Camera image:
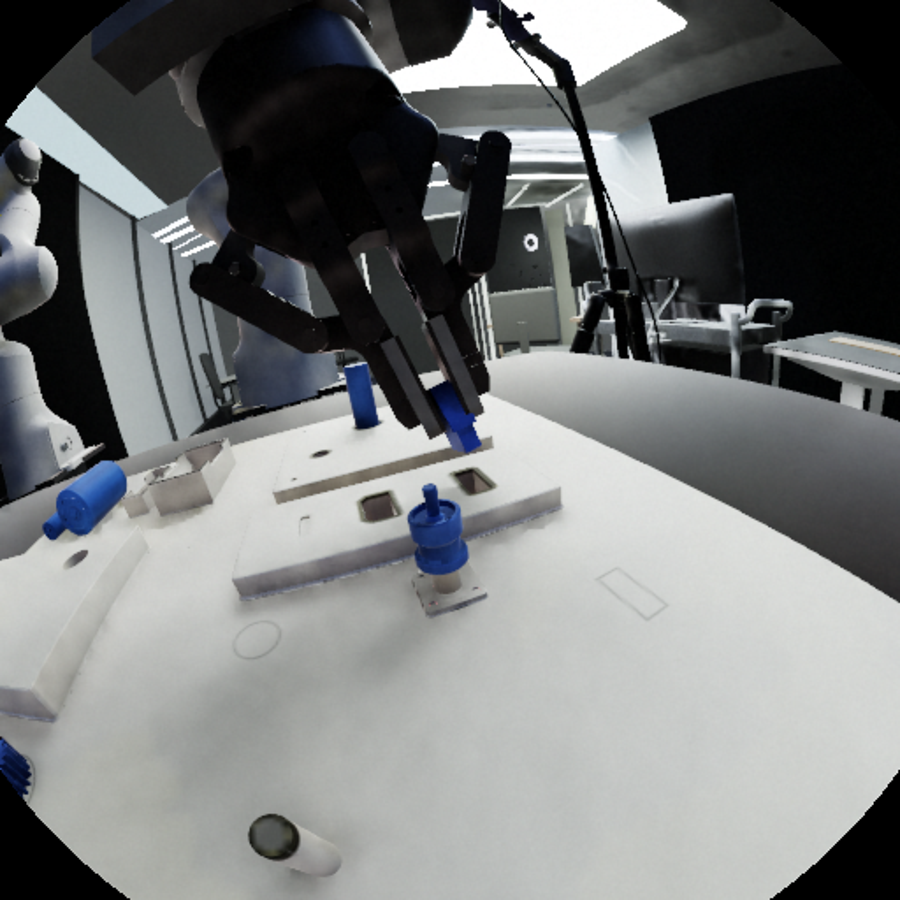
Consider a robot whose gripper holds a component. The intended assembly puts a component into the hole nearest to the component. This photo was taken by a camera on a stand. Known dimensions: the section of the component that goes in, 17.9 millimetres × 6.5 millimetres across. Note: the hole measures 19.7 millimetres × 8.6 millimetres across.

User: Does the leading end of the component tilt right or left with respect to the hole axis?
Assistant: Right
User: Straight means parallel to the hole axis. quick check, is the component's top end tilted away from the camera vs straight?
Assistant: yes
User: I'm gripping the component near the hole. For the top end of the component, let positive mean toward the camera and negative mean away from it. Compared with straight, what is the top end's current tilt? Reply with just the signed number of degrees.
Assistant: -9
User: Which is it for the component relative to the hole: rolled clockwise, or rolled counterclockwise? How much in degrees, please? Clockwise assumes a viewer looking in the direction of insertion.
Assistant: Counterclockwise, 2°
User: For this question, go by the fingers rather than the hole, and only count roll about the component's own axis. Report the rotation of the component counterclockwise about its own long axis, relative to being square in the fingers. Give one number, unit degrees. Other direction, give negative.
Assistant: 11
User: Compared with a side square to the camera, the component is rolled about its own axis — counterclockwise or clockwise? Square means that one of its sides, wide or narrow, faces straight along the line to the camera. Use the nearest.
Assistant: Counterclockwise
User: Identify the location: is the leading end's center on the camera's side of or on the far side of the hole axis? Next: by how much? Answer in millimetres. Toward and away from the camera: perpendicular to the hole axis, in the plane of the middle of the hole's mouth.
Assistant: Far side, 0.3 mm
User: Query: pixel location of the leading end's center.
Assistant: (467, 447)
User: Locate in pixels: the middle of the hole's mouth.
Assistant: (471, 480)
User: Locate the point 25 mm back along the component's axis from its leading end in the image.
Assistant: (437, 386)
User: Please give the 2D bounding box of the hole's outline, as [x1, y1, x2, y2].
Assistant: [453, 468, 492, 493]
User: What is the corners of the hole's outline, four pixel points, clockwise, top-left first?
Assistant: (453, 474), (473, 468), (492, 487), (470, 493)
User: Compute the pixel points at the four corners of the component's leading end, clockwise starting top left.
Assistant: (453, 450), (467, 442), (482, 445), (466, 453)
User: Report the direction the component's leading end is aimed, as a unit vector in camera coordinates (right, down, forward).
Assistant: [0.43, 0.89, 0.17]
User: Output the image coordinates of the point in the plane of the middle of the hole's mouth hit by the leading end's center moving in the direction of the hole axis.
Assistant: (471, 479)
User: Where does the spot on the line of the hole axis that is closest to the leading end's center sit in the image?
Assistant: (467, 448)
